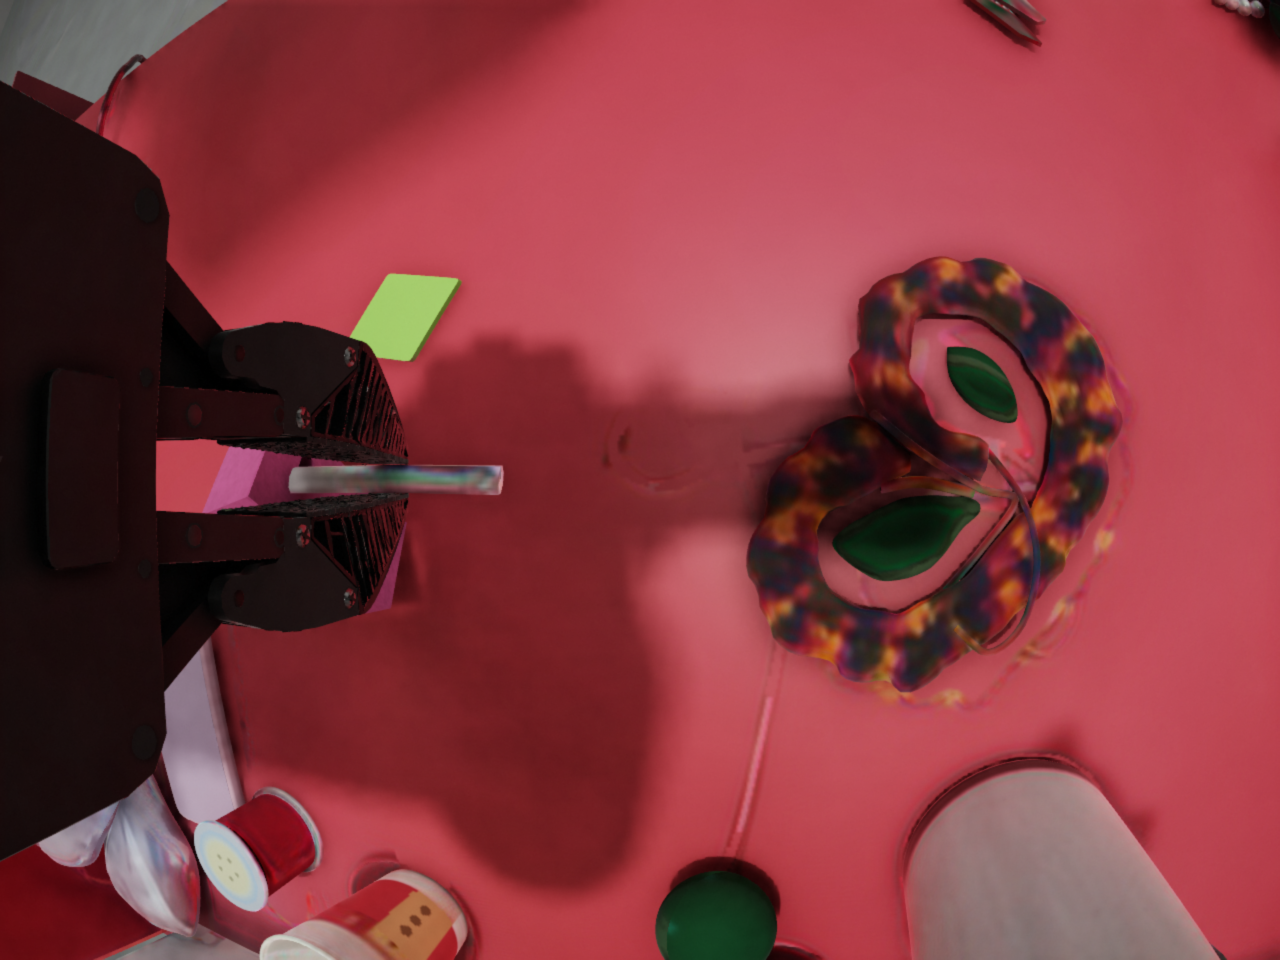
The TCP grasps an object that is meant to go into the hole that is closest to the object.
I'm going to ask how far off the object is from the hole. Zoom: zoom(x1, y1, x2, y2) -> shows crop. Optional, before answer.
zoom(230, 410, 380, 560)
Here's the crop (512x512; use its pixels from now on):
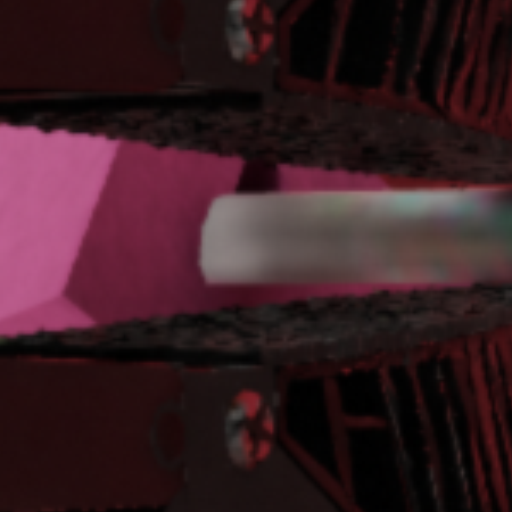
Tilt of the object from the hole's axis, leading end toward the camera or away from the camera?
Toward
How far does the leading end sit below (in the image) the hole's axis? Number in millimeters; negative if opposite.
0.8
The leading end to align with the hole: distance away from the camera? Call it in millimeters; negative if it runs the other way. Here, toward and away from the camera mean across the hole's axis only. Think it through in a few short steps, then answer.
Leading end at [216, 238], hole at [264, 210]
Gap along the axis ≈ 1.5 mm
Pushed straight in, it lands at [206, 242]
Its miss has a component of 65.3 px toward the camera
Scale that way ≈ 6.72 px/mm
Offset = 65.3 / 6.72 = 9.7 mm
Answer: 9.7
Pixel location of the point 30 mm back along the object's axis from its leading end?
[482, 239]
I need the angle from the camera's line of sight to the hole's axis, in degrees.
48°
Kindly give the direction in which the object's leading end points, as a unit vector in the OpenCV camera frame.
[-1.00, 0.00, 0.08]
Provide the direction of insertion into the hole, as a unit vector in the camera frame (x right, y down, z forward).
[-0.93, 0.25, 0.26]
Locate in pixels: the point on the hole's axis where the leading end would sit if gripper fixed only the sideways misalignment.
[274, 206]
